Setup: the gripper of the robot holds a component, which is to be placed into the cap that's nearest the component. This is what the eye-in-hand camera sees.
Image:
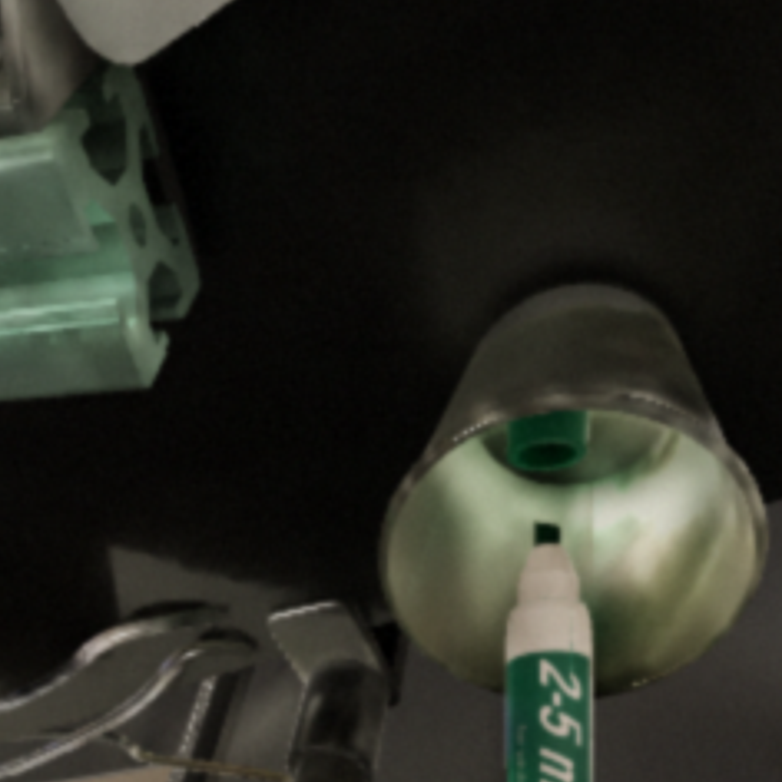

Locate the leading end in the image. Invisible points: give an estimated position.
(544, 521)

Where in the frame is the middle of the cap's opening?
(546, 455)

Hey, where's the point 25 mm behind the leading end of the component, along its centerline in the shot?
(545, 637)

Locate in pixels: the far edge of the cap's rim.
(546, 467)

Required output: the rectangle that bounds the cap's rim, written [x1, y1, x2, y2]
[516, 442, 577, 467]

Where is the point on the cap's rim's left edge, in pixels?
(515, 457)

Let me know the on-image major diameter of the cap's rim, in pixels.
61

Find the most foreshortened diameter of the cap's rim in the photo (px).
24

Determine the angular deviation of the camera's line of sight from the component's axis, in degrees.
63

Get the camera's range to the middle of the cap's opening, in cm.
19.9 cm

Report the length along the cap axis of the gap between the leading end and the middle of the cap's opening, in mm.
13.8

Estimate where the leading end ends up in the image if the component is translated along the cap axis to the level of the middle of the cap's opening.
(545, 455)

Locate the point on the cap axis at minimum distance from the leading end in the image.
(545, 522)

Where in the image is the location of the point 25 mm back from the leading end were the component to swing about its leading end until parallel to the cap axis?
(543, 642)

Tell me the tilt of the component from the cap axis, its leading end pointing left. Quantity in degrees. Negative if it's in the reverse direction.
1

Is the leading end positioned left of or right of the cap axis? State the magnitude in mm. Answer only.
0.2 mm left

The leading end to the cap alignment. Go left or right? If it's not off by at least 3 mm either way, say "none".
none

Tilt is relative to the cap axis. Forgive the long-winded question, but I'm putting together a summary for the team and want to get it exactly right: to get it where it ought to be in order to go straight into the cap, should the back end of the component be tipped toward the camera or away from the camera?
Away

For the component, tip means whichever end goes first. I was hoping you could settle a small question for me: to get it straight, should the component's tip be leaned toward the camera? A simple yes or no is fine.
Yes
